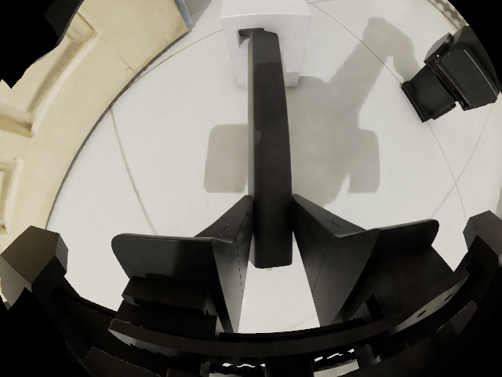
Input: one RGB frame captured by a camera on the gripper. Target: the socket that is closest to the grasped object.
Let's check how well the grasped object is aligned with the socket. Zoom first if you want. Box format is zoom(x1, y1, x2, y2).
zoom(190, 0, 300, 110)
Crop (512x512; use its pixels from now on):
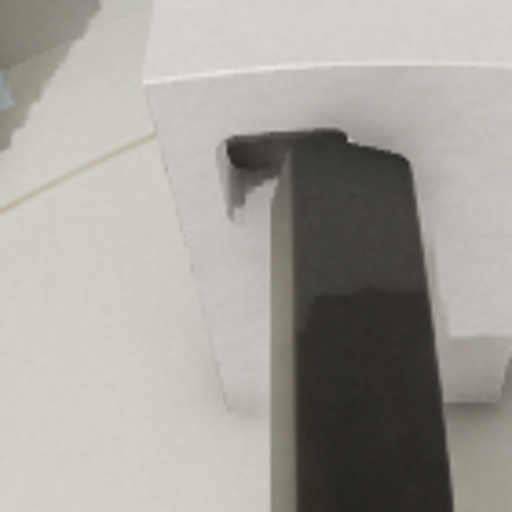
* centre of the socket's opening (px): (287, 180)
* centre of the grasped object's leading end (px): (339, 185)
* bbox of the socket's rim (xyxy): [211, 127, 355, 230]
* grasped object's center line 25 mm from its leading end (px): (345, 271)
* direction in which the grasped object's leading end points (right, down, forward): [-0.01, -0.99, 0.11]
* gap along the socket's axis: 0.29 cm
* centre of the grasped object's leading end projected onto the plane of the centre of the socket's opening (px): (338, 176)
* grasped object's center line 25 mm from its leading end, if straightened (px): (347, 272)
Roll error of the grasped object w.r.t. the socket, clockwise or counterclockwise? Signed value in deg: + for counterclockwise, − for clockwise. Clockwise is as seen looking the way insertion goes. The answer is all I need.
-18
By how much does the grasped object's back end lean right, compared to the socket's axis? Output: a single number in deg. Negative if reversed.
-1
